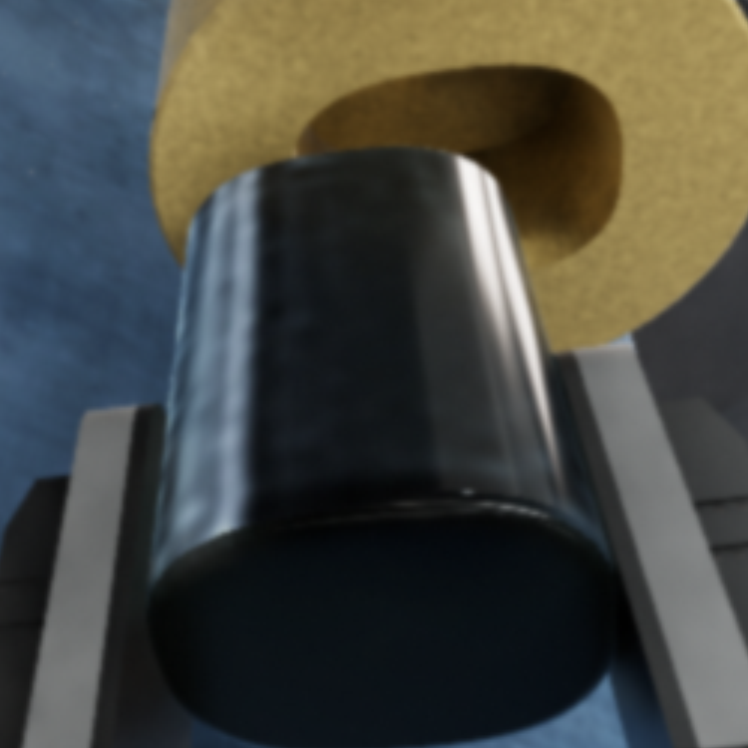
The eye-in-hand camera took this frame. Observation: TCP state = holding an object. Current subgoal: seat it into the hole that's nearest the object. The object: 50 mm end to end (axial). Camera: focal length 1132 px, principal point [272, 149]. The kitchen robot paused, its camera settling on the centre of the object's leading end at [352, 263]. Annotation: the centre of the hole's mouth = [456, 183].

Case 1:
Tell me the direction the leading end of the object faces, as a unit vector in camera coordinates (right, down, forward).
[0.01, -0.52, 0.85]

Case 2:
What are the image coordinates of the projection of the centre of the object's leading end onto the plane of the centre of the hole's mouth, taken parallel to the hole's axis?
[348, 205]

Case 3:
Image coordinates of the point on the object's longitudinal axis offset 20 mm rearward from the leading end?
[362, 384]

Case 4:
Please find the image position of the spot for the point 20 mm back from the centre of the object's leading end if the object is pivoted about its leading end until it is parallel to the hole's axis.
[362, 398]

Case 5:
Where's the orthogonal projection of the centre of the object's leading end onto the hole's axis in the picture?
[468, 241]

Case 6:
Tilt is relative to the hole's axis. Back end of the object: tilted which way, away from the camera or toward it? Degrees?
Toward the camera, 6°
